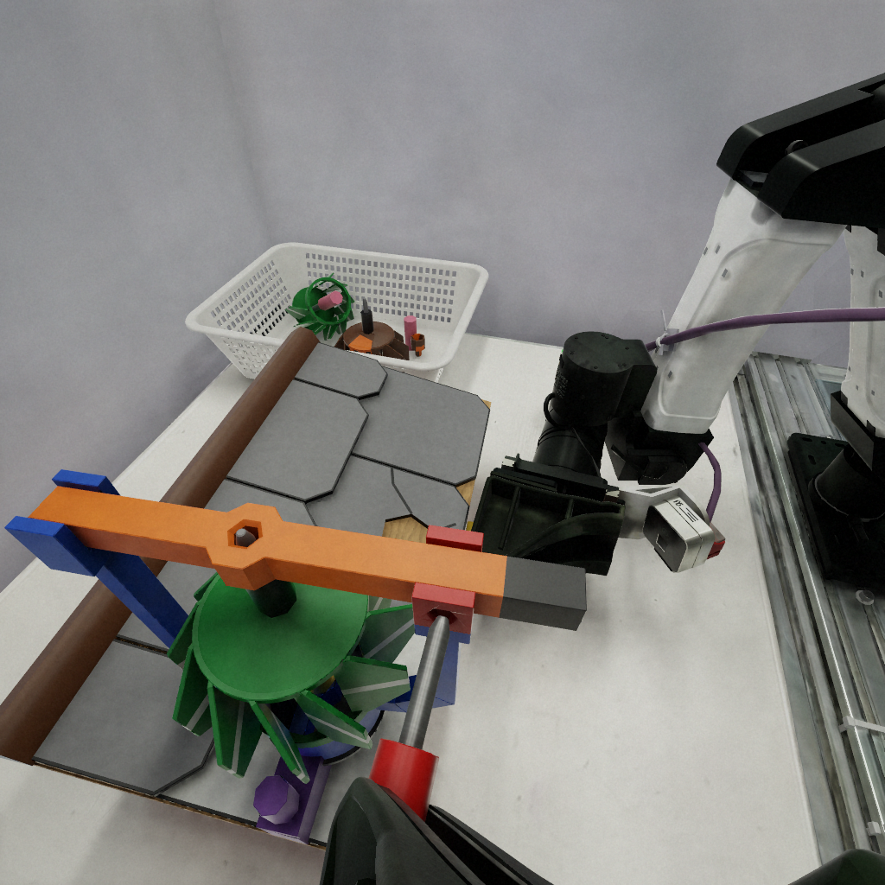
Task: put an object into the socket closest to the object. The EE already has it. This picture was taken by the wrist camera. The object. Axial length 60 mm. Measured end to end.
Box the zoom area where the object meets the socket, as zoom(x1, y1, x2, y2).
zoom(320, 560, 530, 770)
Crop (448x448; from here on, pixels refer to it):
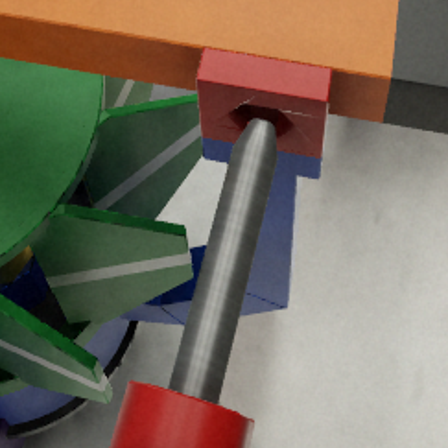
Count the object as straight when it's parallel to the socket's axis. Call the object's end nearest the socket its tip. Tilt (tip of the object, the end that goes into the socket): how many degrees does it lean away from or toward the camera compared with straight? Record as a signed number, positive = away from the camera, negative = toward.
-9°
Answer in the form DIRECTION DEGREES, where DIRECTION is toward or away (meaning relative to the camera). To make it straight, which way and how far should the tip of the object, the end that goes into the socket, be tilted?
away 9
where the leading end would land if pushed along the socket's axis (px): [268, 96]
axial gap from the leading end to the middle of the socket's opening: 3.7 mm
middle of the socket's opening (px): [260, 120]
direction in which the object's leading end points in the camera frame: [0.25, -0.78, 0.56]
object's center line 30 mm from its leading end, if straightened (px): [215, 378]
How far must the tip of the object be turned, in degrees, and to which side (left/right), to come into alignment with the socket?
4 degrees, left
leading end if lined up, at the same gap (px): [255, 145]
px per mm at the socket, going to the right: 7.2
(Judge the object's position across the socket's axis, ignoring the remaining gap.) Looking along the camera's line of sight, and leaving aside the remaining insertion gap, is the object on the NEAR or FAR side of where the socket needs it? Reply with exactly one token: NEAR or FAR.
NEAR
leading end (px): [263, 122]
